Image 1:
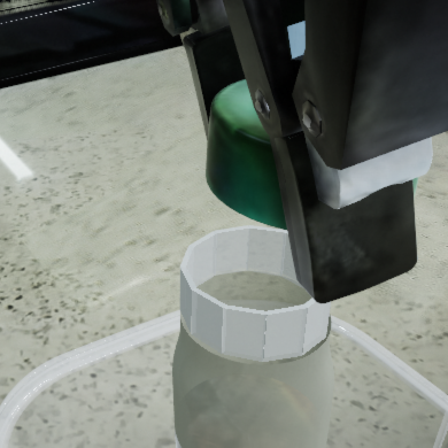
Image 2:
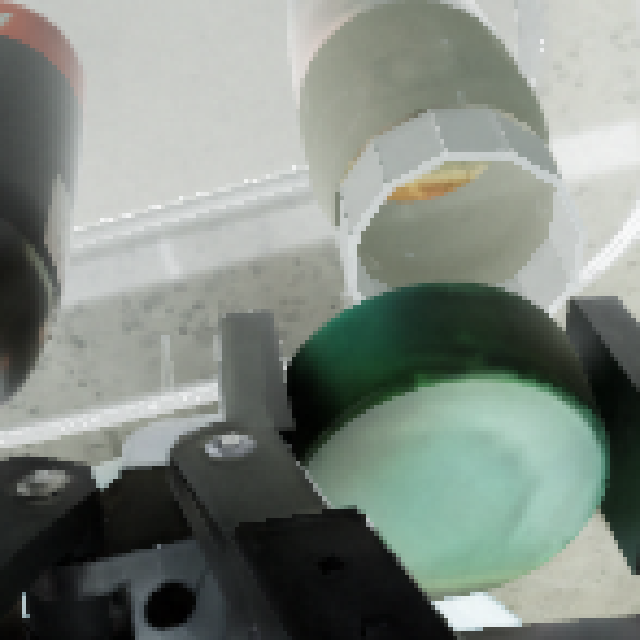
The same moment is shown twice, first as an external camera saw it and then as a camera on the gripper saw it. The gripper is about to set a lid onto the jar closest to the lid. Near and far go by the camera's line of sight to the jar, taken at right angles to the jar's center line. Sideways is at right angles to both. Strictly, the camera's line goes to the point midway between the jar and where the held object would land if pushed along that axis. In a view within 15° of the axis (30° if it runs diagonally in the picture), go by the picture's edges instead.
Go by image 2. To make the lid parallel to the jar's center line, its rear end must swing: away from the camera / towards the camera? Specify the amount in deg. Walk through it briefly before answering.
If it were straight, the lid would be seen about 40° from end-on
It's seen about 43° from end-on
Its rear end leans 43 - 40 = 3° away from the camera, so its leading end points towards the camera
Answer: 3° towards
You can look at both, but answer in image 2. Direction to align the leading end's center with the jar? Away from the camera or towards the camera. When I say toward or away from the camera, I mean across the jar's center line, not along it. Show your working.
Image 2: leading end at (426, 405), jar at (468, 259)
Image 1: leading end at (306, 186), jar at (257, 266)
Let g be the gap along the axis, d the offset away from image 2's camera, and s the offset to the right in image 2
s ≈ -11.6 mm
In image 2 it looks 16.2 mm out along the axis: 0.57 g + 0.82 d + 0.04 s = 16.2
In image 1 it looks 17.8 mm out along the axis: 0.82 g + 0.39 d + 0.42 s = 17.8
Solving: g = 26.9 mm, d = 1.6 mm
Answer: Towards
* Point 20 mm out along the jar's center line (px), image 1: (262, 195)
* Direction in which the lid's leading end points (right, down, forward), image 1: [0.02, 0.86, 0.52]
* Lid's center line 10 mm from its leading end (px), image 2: (438, 458)
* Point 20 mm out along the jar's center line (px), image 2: (496, 338)
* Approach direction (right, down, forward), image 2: [0.00, -0.59, 0.81]
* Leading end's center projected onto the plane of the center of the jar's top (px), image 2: (396, 290)
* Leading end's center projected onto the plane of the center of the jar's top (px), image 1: (295, 288)
